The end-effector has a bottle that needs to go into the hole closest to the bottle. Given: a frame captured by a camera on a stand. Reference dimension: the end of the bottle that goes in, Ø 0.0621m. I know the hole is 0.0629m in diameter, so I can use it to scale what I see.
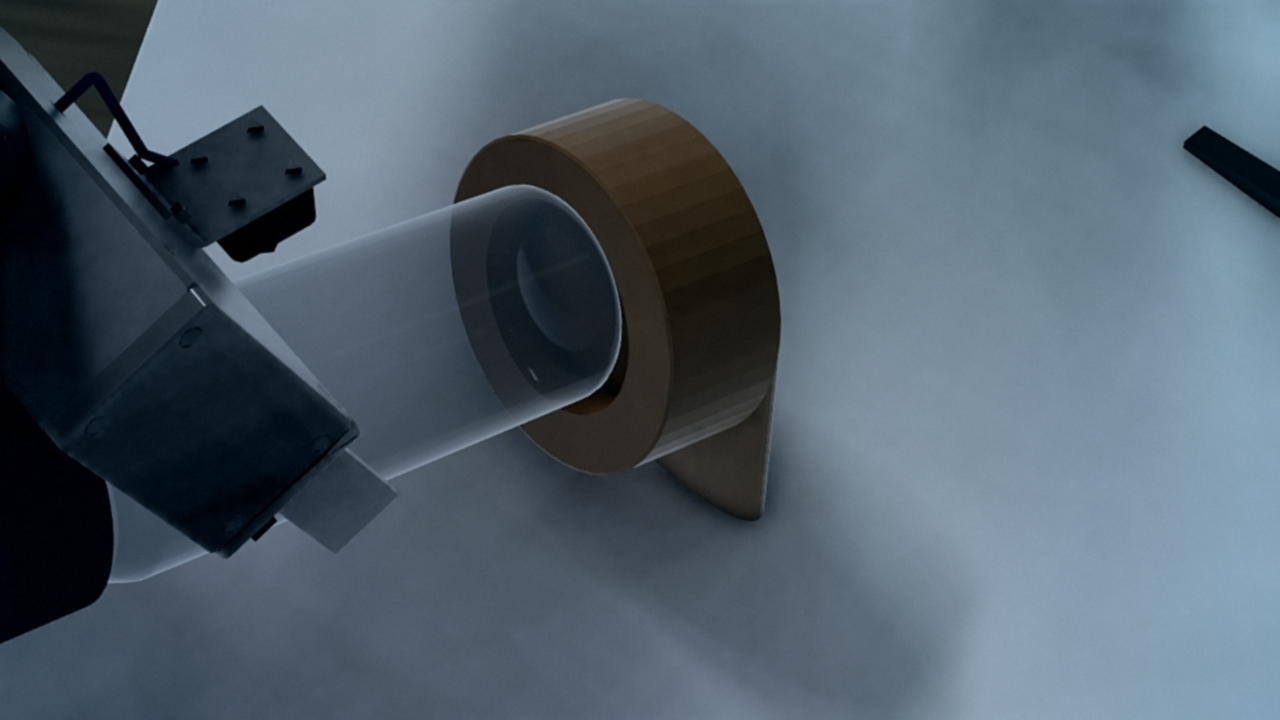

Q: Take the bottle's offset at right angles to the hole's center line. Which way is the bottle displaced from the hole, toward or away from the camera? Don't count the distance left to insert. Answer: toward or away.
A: toward
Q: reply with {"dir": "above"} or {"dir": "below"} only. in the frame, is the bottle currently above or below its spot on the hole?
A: {"dir": "above"}
